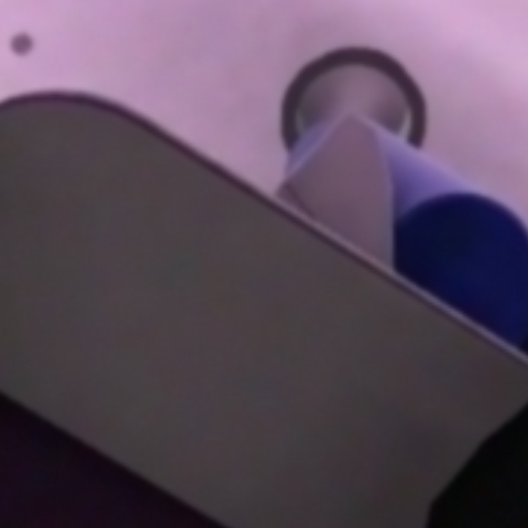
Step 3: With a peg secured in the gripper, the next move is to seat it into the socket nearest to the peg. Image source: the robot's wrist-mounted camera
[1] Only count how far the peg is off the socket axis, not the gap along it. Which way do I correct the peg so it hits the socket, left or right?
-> right
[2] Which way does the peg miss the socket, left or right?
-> left
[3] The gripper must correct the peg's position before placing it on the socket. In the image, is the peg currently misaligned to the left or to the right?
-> To the left
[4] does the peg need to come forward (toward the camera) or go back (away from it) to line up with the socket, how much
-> back, 1.1 mm
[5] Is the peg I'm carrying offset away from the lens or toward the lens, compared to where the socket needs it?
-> It's offset toward the lens.
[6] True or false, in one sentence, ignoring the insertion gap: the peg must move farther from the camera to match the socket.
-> True, it must move farther from the camera.
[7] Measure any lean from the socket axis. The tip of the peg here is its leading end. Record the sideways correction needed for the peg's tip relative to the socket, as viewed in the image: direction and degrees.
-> Right, 11.9°
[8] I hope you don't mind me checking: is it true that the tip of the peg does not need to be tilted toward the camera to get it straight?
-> No
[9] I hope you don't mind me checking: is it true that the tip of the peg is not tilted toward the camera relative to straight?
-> Yes
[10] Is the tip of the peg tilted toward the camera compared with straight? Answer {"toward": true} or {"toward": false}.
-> {"toward": false}
